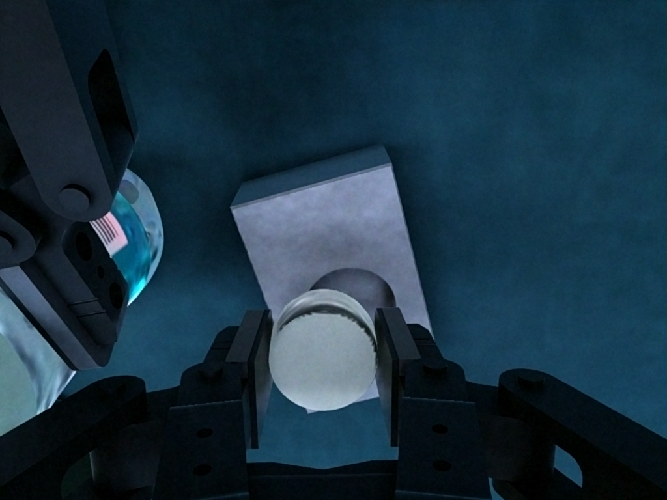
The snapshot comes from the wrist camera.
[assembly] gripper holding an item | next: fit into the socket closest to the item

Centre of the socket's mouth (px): (350, 309)
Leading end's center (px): (323, 335)
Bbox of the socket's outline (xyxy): [304, 267, 396, 348]
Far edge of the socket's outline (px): (351, 348)
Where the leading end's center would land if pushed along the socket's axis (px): (323, 290)

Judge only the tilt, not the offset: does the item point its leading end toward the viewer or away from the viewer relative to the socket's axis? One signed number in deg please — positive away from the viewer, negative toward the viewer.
10

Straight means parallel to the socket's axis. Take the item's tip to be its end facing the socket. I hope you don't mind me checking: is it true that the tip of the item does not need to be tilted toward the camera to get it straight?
No

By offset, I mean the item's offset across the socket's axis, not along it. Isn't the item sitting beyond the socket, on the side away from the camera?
No

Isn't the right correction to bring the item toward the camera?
No
